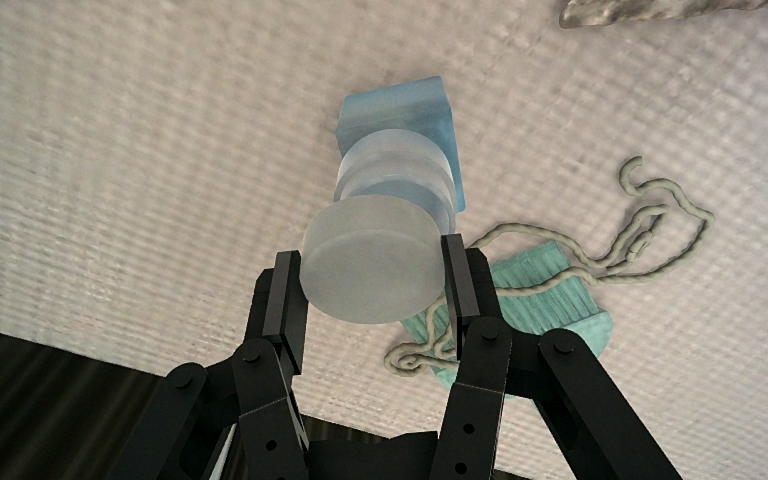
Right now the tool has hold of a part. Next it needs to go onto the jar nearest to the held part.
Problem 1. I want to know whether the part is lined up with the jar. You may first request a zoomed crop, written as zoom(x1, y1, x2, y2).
zoom(220, 30, 540, 350)
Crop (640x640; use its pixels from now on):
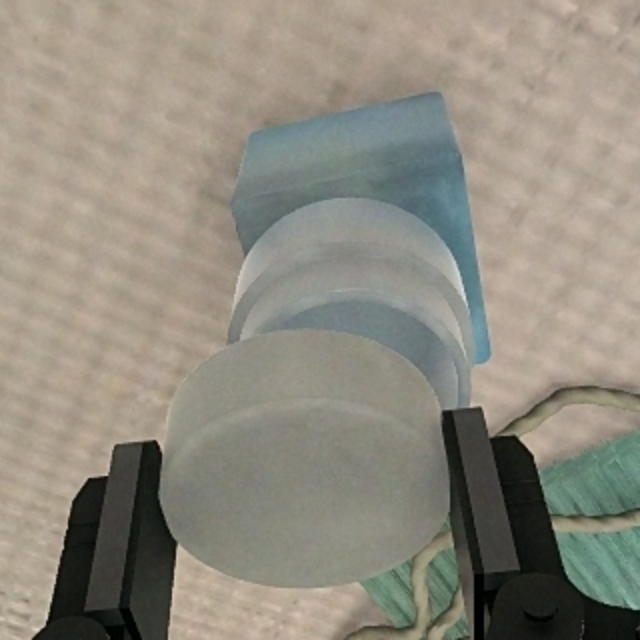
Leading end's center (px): [304, 430]
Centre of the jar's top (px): [351, 398]
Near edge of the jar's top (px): [354, 288]
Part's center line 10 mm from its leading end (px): [305, 471]
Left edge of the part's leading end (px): [167, 432]
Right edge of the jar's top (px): [472, 400]
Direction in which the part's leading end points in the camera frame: [-0.03, -0.72, 0.70]
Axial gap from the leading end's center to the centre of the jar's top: 7 mm
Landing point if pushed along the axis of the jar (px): [305, 410]
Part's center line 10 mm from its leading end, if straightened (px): [303, 461]
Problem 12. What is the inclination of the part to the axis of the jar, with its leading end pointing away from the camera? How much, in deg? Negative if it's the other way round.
-13
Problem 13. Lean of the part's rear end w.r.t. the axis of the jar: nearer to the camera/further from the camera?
Further
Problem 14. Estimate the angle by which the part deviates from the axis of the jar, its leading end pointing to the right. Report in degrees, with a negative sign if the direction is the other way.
-2
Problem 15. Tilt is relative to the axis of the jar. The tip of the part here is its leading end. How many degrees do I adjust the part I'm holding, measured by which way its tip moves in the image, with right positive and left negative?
2°
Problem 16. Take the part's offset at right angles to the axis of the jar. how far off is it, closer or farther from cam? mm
farther, 3 mm
